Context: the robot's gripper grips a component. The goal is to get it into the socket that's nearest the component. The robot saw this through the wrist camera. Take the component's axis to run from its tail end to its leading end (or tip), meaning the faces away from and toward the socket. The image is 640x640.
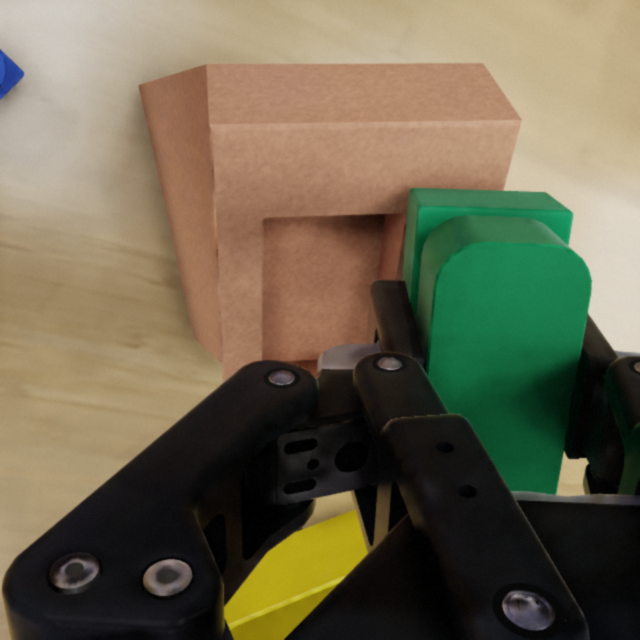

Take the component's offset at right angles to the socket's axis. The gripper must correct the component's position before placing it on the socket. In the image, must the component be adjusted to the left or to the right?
To the left
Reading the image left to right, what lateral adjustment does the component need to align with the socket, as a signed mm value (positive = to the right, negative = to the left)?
-32 mm
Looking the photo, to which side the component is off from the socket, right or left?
Right
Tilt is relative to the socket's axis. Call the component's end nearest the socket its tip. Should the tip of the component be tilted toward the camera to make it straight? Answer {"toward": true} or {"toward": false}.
{"toward": true}
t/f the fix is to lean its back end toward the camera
false
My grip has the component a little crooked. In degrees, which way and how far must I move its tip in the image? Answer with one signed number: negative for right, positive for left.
2.0°
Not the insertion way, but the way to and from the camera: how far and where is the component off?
1 mm too close to the camera
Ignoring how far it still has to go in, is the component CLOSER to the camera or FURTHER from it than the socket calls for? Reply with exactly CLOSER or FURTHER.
CLOSER
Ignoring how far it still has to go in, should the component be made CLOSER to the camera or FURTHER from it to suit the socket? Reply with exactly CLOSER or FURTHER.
FURTHER
